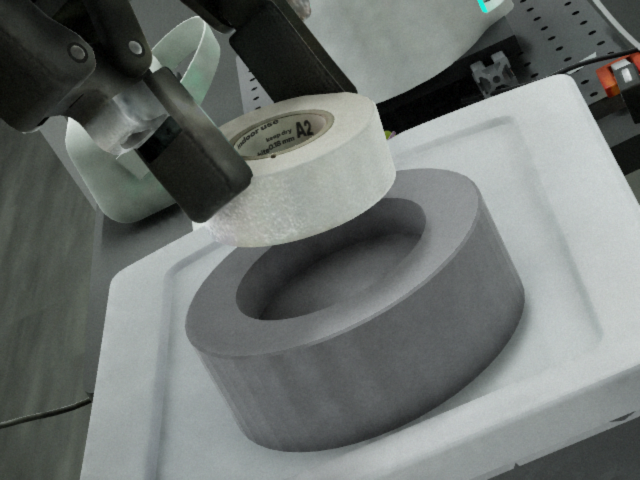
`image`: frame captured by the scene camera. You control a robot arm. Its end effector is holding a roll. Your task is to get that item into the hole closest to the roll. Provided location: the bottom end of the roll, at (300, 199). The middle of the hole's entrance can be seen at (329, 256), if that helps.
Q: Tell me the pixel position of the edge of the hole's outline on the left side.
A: (236, 305)
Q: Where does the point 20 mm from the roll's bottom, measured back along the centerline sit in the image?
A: (279, 134)
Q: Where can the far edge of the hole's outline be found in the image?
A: (311, 221)
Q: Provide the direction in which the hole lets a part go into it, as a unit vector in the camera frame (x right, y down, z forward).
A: [0.42, 0.82, 0.39]
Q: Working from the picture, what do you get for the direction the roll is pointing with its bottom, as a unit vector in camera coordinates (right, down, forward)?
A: [0.29, 0.87, 0.39]
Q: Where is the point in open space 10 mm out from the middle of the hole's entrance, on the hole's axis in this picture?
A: (314, 227)
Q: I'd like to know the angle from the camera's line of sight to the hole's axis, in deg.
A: 66 degrees
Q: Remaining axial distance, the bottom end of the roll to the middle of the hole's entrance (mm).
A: 19 mm
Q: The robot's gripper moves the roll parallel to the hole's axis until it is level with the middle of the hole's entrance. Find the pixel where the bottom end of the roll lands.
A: (329, 255)
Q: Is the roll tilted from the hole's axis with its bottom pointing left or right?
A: Left
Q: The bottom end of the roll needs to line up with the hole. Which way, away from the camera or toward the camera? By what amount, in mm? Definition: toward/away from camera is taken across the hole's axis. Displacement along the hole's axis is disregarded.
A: Toward, 1 mm
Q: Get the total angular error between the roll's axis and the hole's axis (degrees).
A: 9 degrees
